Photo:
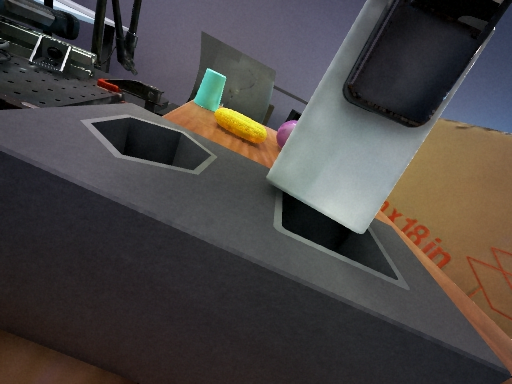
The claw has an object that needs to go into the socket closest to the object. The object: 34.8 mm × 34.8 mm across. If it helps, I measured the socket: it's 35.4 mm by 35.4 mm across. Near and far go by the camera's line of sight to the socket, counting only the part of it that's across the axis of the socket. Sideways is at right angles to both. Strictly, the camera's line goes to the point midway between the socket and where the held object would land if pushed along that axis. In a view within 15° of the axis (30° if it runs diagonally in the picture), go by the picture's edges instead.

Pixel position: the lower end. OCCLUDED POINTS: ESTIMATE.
(316, 193)
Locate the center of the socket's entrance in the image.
(330, 221)
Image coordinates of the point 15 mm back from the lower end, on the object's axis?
(338, 159)
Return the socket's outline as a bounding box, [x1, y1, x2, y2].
[281, 180, 400, 282]
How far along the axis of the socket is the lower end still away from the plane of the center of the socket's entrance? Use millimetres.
2.4 mm
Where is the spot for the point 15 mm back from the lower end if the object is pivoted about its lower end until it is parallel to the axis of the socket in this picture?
(338, 159)
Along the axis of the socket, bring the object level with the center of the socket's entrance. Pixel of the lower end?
(313, 198)
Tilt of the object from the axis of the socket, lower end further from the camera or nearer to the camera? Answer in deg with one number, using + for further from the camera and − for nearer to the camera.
-1
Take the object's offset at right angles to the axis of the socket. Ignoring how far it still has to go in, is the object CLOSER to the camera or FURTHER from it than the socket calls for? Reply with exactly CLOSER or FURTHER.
FURTHER
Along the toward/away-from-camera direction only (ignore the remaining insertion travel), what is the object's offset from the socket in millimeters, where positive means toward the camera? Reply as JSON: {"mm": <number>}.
{"mm": -11.0}
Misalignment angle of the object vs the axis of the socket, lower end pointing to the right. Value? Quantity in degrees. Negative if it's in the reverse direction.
1
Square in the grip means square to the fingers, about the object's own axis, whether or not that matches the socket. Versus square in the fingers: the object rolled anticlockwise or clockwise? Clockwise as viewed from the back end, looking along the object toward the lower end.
Clockwise
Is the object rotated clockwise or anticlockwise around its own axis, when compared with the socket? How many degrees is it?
16° clockwise
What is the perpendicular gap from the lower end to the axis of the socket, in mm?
14.2
